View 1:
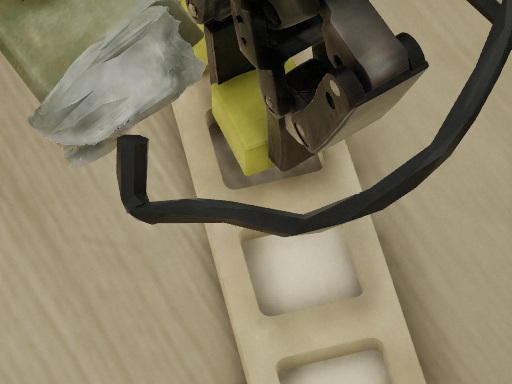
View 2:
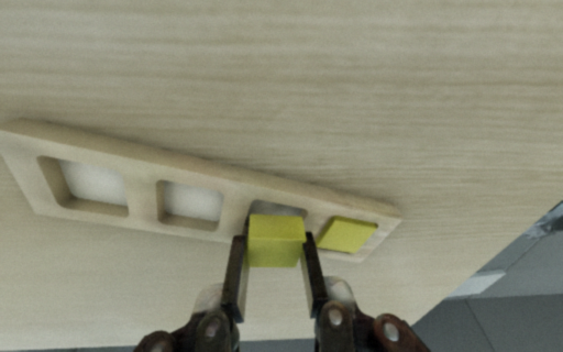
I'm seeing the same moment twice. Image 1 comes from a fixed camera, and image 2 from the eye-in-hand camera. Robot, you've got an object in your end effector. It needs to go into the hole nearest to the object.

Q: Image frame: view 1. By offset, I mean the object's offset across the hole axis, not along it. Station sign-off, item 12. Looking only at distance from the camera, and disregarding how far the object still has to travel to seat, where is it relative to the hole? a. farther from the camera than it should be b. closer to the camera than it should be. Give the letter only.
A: a
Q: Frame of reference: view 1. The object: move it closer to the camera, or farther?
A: Closer
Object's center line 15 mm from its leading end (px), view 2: (274, 252)
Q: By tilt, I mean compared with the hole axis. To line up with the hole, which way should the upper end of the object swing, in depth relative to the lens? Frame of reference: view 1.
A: Toward the lens
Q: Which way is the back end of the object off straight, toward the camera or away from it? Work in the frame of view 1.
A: Away from the camera, by 3°.
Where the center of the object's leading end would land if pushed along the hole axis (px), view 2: (273, 226)
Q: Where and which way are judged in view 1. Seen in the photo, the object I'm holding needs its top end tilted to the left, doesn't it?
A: Yes
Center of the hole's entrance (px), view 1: (264, 138)
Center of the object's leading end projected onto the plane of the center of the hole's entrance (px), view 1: (269, 136)
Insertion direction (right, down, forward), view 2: [-0.04, -0.59, 0.81]
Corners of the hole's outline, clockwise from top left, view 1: (202, 109), (301, 87), (327, 168), (226, 191)
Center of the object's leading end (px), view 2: (273, 230)
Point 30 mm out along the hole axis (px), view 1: (261, 88)
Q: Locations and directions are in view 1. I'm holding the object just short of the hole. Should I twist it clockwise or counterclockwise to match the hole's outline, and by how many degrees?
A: Clockwise, 10 degrees.
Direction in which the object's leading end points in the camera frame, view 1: [0.00, 0.57, 0.82]
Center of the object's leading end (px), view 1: (268, 131)
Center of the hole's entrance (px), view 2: (273, 224)
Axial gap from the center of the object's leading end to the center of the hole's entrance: 3.2 mm
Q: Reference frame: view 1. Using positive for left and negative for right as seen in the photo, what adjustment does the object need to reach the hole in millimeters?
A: +1.6 mm
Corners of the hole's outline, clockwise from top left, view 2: (252, 198), (310, 210), (290, 244), (240, 236)
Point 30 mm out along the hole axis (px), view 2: (273, 270)
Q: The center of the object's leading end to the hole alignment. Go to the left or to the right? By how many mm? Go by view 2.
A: 0.0 mm
